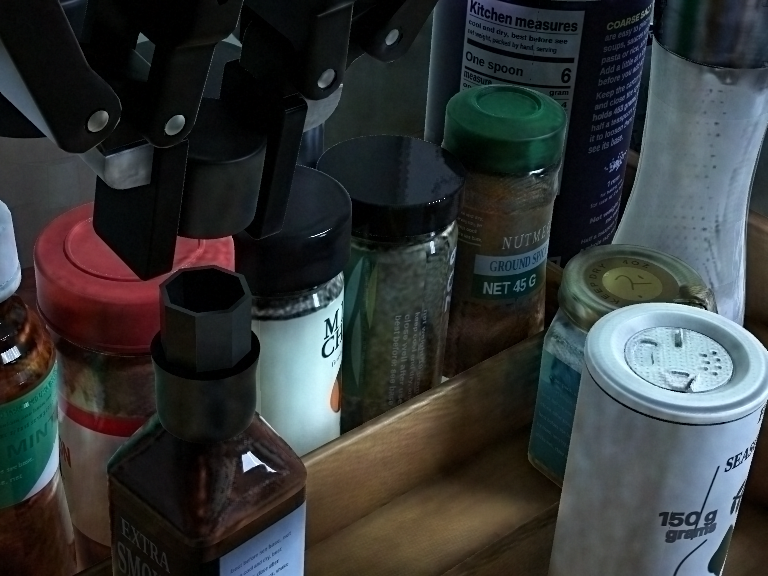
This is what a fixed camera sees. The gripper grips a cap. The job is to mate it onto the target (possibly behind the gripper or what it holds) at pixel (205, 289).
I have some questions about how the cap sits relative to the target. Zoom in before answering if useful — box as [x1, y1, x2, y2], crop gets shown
[0, 100, 340, 440]
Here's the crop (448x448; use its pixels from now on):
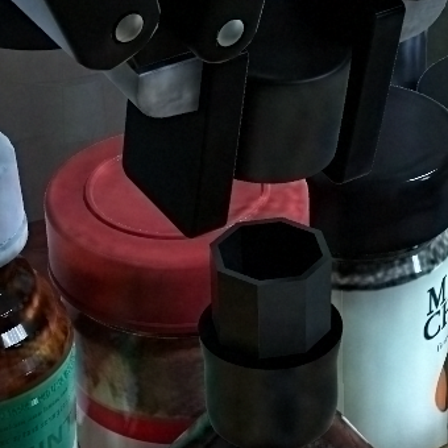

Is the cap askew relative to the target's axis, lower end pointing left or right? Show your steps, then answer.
Lower end at (260, 138)
20 mm back along its center line: (270, 37)
If it were straight, that would be at (258, 32)
The difference has a component of 11.6 px right
At about 6.18 px/mm, that's 11.6 / 6.18 = 1.9 mm
Its top leans asin(1.9 / 20) = 5° that way, so its lower end points left
Answer: Left

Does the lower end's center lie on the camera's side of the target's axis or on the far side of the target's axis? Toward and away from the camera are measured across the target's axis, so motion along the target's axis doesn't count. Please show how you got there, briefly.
Lower end at (260, 138), target at (270, 250)
Gap along the axis ≈ 22.1 mm
Pushed straight on, it lands at (262, 246)
Its miss has a component of 3.8 px away from the camera
Scale that way ≈ 3.2 px/mm
Offset = 3.8 / 3.2 = 1.2 mm
Answer: Far side

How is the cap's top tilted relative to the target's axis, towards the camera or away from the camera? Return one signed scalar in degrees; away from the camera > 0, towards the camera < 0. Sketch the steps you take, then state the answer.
If it were straight, the cap would be seen about 59° from end-on
It's seen about 55° from end-on
Its top leans 59 - 55 = 4° towards the camera, so its lower end points away from the camera
Answer: -4
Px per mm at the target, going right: 5.7
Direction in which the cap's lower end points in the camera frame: [-0.16, 0.78, 0.60]
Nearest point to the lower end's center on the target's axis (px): (269, 141)
